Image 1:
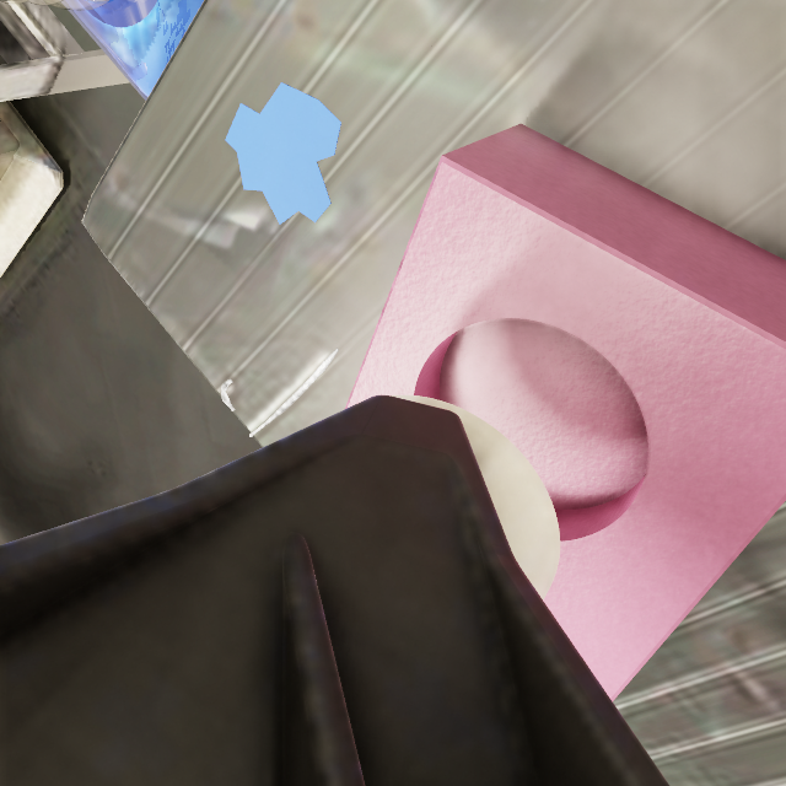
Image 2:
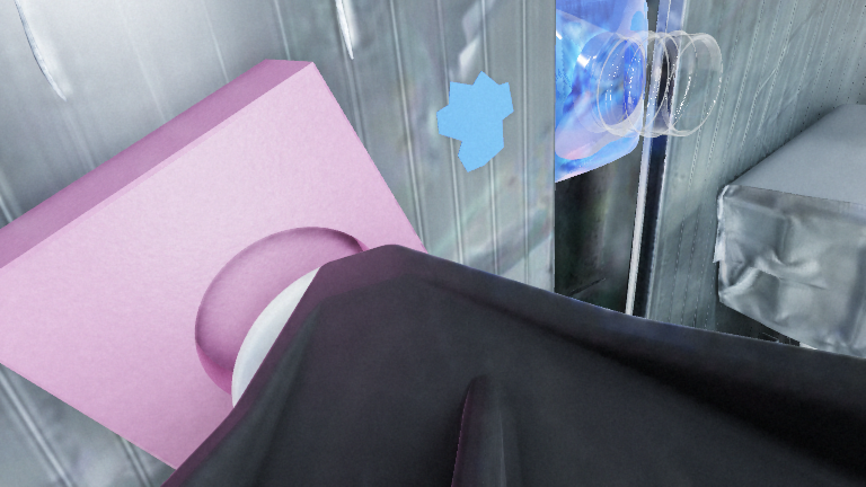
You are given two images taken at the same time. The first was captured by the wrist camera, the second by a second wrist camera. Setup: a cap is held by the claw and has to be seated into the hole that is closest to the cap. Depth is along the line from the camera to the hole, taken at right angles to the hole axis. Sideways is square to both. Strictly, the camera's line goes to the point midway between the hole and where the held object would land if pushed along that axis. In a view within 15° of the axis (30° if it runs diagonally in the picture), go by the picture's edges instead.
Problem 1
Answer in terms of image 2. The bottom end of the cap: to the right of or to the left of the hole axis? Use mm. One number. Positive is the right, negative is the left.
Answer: 3.4

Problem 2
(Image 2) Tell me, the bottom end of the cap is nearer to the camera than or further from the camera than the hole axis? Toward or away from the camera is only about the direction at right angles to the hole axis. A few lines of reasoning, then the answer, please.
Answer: Image 2: leading end at (356, 362), hole at (302, 319)
Image 1: leading end at (430, 515), hole at (522, 435)
Let g be the gap along the axis, d the offset away from image 2's camera, and s the offset to the right in image 2
s ≈ 3.4 mm
In image 2 it looks 11.4 mm out along the axis: 0.54 g + 0.84 d - 0.02 s = 11.4
In image 1 it looks 18.2 mm out along the axis: 0.56 g - 0.83 d + 0.04 s = 18.2
Solving: g = 26.9 mm, d = -3.6 mm
Answer: nearer
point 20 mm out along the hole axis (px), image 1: (477, 491)
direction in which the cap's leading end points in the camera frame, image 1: [0.46, -0.41, 0.79]
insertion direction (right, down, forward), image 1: [0.47, -0.40, 0.79]
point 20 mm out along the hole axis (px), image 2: (336, 368)
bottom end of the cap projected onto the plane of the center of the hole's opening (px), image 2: (307, 298)
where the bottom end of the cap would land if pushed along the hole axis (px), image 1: (496, 438)

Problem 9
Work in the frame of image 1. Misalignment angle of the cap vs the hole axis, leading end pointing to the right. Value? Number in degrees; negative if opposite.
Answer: -1
